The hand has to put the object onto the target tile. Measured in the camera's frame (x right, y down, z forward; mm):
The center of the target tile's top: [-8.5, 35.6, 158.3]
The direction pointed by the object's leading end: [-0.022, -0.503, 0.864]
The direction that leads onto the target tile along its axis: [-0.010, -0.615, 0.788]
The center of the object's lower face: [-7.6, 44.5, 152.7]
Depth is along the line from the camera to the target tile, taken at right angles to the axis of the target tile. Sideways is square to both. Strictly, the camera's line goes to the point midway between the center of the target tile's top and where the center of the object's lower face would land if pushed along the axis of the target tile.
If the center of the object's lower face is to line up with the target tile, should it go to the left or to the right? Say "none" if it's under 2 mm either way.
none
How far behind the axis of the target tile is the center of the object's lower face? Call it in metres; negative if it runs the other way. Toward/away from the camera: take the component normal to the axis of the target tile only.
0.0036
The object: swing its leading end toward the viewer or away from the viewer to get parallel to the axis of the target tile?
Toward
